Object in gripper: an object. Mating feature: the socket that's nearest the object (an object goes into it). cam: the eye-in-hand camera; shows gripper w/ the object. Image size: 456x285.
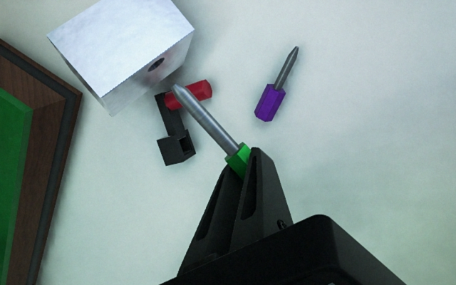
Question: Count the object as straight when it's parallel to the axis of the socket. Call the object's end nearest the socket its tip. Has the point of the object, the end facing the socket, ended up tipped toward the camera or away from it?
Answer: Toward the camera
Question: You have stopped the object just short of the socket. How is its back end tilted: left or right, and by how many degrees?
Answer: Right, 3°
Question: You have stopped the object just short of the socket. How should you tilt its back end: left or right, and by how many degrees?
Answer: Left, 3°
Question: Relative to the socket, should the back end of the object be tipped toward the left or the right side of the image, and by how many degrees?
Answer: Toward the left side, 3 degrees
